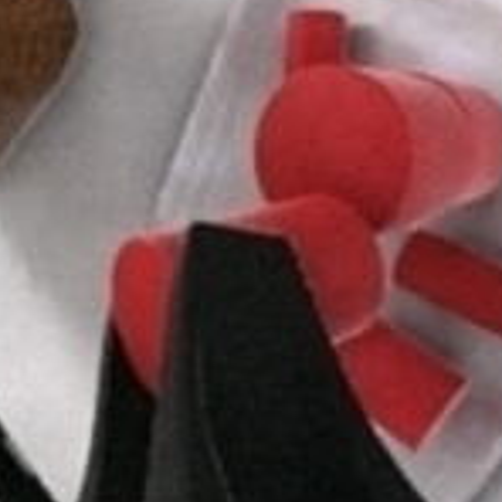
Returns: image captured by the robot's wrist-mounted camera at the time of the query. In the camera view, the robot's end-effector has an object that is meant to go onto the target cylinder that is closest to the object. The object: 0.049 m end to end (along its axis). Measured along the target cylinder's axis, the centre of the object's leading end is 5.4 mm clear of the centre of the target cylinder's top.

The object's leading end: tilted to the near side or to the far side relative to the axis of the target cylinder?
Near side
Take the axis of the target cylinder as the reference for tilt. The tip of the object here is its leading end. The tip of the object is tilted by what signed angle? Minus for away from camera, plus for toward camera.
+15°
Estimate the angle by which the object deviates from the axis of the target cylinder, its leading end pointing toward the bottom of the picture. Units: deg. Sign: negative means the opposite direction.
-3
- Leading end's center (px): (329, 265)
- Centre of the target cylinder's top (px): (326, 155)
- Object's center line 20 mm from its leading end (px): (266, 287)
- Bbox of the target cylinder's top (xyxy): [252, 63, 410, 245]
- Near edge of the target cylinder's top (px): (409, 133)
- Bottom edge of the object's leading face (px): (346, 335)
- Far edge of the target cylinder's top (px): (254, 173)
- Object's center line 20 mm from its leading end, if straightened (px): (282, 281)
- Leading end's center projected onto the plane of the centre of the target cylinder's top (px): (340, 261)
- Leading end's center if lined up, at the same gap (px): (315, 156)
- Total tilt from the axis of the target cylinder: 15°
